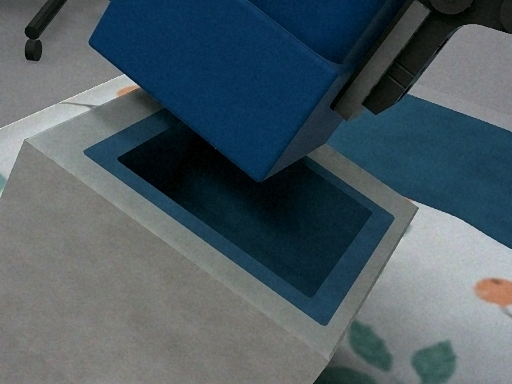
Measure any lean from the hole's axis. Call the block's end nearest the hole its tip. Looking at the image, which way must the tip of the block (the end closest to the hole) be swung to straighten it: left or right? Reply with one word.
right

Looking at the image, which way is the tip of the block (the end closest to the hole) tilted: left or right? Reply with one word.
left

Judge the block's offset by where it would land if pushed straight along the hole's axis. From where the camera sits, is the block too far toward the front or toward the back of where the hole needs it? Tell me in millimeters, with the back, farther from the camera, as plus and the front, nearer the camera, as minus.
+17 mm

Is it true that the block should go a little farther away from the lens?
No

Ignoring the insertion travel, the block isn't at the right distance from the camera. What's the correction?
Bring it closer to the camera.

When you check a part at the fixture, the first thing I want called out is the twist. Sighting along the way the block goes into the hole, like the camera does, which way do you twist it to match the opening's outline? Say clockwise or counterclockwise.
counterclockwise

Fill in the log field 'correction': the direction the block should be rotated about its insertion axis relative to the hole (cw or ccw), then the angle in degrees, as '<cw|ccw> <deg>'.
ccw 3

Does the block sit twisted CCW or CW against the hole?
It sits twisted 3° CW.

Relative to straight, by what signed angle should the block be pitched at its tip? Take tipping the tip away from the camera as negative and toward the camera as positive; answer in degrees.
-5°

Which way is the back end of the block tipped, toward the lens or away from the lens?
Away from the lens

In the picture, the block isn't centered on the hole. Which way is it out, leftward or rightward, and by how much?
Leftward, 24 mm
